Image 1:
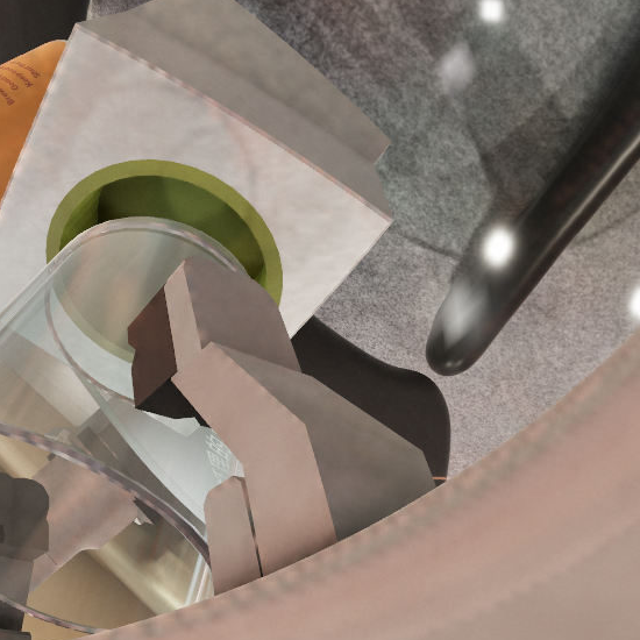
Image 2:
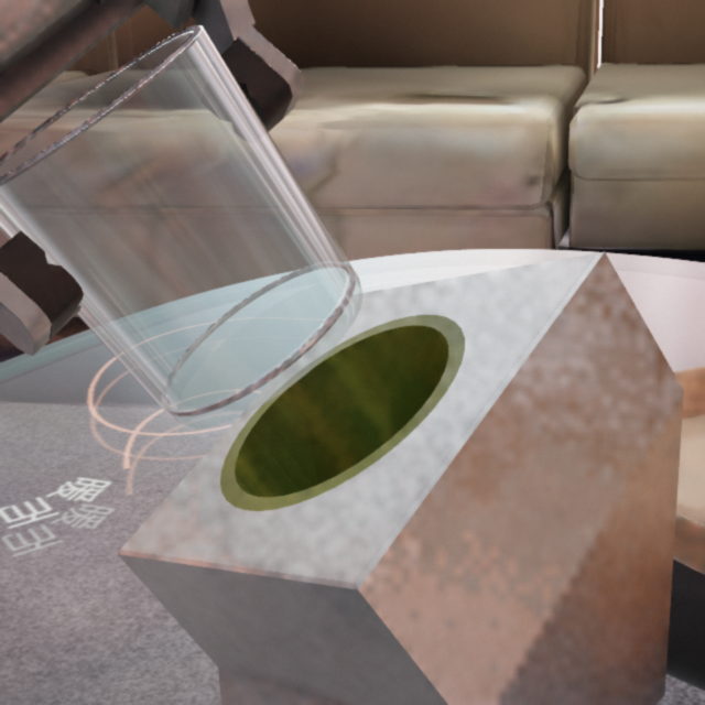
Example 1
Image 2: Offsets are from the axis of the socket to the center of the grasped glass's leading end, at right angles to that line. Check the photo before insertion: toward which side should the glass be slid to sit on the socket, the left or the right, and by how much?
The right, 6 mm

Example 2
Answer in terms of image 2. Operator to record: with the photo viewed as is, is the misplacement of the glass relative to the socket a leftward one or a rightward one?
Leftward

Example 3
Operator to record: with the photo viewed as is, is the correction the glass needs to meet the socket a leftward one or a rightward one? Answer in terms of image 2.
Rightward
